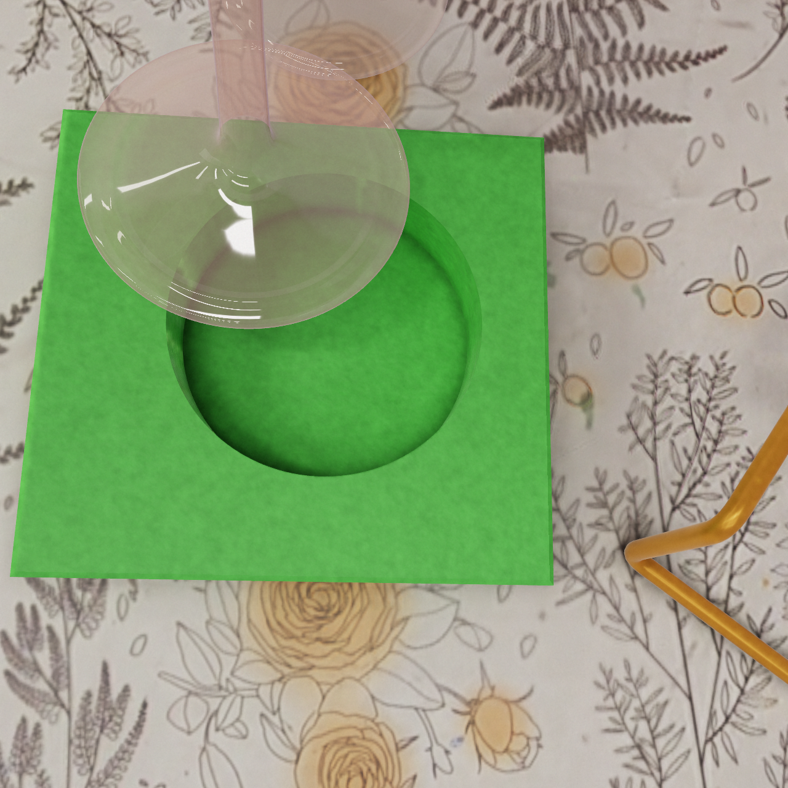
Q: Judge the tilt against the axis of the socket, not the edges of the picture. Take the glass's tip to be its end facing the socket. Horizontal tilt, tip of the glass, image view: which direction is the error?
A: Left

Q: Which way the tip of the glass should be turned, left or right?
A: It should be turned to the right.

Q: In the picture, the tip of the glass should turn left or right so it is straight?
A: right

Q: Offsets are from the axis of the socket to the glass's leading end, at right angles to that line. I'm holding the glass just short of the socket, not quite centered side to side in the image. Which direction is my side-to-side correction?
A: Rightward.

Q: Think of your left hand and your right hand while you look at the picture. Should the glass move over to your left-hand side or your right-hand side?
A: It should move over to the right-hand side.

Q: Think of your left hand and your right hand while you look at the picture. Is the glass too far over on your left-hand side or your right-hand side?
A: It's too far over on the left-hand side.

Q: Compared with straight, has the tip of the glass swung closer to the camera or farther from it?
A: closer

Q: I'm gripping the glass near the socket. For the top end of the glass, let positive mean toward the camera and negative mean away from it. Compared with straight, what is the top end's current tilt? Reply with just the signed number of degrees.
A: -5

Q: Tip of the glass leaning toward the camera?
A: Yes

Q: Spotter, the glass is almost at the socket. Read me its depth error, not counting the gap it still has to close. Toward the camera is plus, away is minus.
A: -29 mm

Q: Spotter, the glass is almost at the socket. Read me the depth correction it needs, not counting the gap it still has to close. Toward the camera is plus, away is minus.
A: +29 mm
